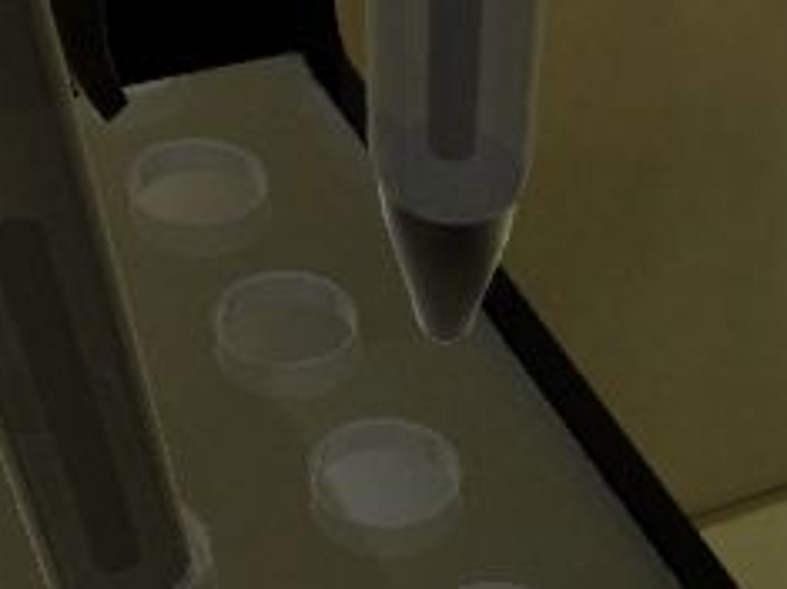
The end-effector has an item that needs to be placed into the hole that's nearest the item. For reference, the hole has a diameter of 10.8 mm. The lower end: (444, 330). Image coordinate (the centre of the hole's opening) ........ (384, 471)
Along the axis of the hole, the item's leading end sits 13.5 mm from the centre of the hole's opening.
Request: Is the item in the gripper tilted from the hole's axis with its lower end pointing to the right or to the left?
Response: Left
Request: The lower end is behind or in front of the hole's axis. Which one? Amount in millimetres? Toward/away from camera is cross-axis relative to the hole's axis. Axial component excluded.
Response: Behind, 0.8 mm
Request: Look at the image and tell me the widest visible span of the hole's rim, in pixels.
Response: 142 px
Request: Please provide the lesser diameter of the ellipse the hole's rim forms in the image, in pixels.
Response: 98 px
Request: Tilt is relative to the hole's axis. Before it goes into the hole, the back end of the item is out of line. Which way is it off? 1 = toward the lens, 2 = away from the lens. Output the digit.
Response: 1
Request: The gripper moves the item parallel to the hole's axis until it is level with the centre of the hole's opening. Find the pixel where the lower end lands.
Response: (446, 464)
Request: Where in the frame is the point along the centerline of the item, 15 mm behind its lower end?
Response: (450, 171)
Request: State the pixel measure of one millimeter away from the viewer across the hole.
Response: 9.1
